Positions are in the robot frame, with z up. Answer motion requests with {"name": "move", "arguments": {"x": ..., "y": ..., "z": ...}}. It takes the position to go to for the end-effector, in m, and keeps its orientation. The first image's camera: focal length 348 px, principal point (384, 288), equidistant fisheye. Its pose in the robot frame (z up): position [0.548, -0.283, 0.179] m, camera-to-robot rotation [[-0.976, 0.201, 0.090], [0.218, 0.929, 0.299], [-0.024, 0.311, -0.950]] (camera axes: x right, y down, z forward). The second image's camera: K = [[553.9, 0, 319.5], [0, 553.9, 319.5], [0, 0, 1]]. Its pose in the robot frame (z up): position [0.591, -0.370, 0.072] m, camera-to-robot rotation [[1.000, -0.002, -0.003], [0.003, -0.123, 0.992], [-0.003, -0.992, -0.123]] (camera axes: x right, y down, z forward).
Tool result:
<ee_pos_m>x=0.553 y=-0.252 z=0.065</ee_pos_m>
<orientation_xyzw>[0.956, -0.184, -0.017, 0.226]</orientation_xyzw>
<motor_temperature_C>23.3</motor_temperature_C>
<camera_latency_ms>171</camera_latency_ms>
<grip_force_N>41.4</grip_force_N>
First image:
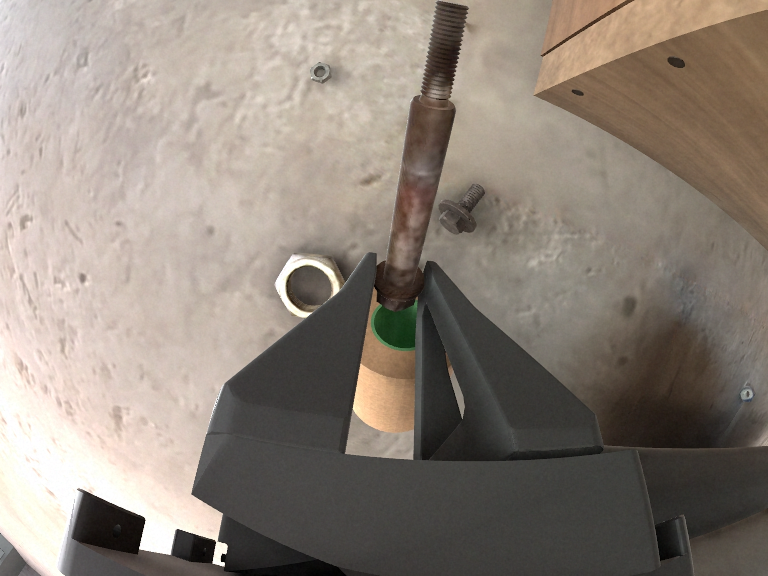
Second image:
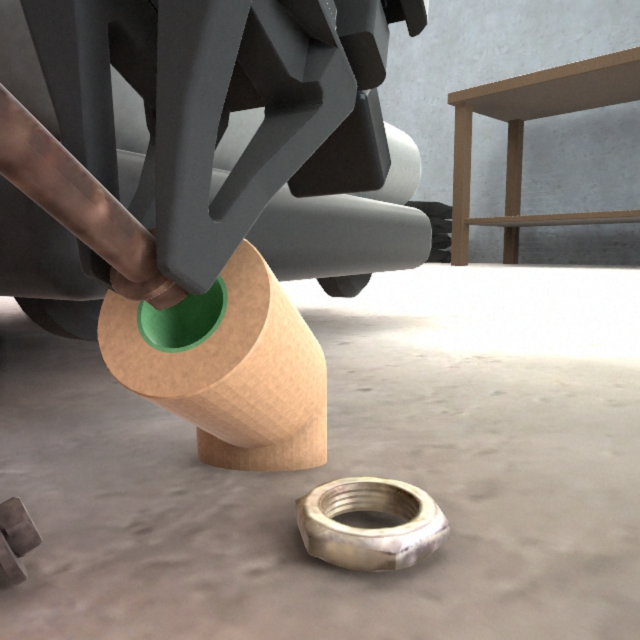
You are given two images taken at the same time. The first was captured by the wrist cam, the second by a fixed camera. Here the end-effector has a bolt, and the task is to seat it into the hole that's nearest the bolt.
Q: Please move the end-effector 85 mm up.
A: {"name": "move", "arguments": {"x": 0.553, "y": -0.252, "z": 0.150}}
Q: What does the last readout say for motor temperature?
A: 23.3 C
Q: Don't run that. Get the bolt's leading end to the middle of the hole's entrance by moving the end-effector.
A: {"name": "move", "arguments": {"x": 0.552, "y": -0.239, "z": 0.059}}
